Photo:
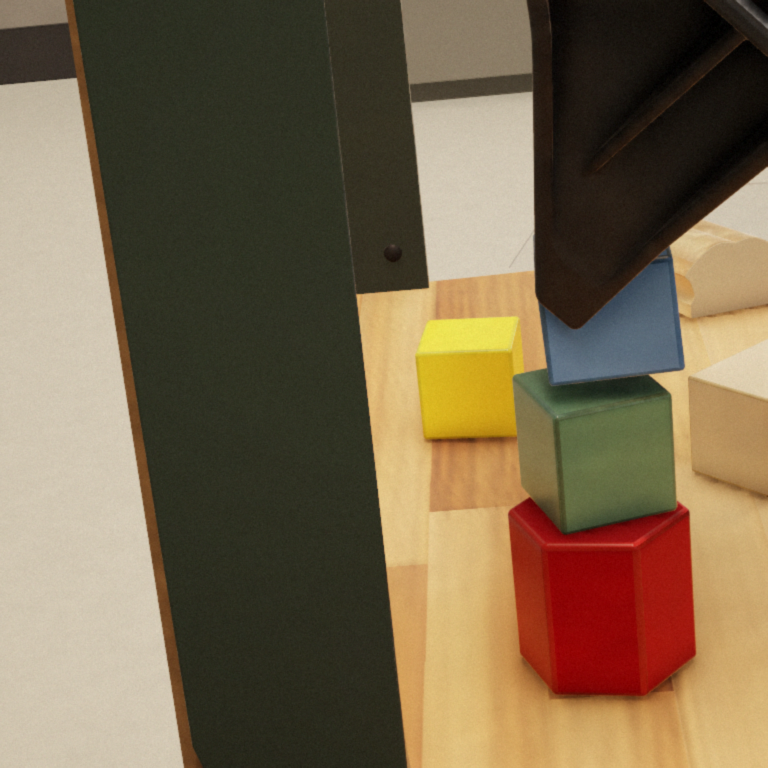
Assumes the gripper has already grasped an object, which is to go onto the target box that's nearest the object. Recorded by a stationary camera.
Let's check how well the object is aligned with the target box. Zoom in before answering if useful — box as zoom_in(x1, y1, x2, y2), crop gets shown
zoom_in(378, 110, 768, 500)
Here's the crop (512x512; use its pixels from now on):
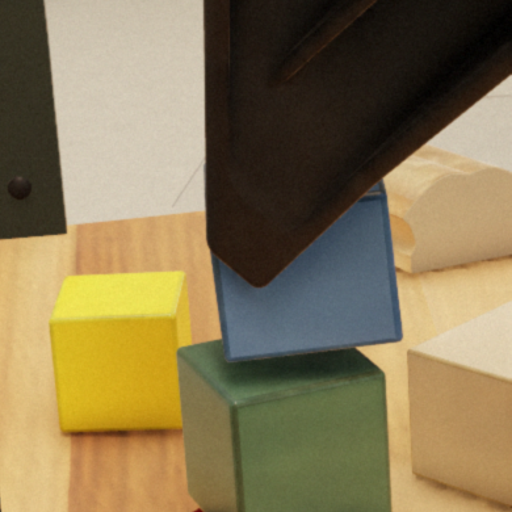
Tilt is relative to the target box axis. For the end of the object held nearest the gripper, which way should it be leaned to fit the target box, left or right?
right
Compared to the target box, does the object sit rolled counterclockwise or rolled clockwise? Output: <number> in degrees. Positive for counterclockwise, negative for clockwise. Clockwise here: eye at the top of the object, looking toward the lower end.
-19
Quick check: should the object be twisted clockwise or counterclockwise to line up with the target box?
counterclockwise
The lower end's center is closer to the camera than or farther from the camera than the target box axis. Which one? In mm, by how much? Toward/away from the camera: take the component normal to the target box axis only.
2.0 mm farther
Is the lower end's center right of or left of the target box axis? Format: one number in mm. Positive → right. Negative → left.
6.0
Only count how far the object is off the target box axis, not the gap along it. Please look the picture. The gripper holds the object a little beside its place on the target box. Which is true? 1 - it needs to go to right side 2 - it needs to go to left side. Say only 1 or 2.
2
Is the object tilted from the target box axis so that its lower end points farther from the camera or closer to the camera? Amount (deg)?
0°
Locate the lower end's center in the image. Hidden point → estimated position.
[310, 323]
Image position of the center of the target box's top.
[278, 358]
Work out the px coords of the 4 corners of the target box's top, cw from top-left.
[173, 346], [322, 315], [388, 370], [230, 404]
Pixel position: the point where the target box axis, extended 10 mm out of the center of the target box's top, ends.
[274, 305]
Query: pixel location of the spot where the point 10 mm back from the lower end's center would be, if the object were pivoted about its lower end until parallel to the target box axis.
[306, 269]
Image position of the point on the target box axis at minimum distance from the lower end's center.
[276, 329]
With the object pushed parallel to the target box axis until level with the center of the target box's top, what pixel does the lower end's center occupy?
[312, 351]
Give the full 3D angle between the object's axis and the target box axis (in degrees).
3
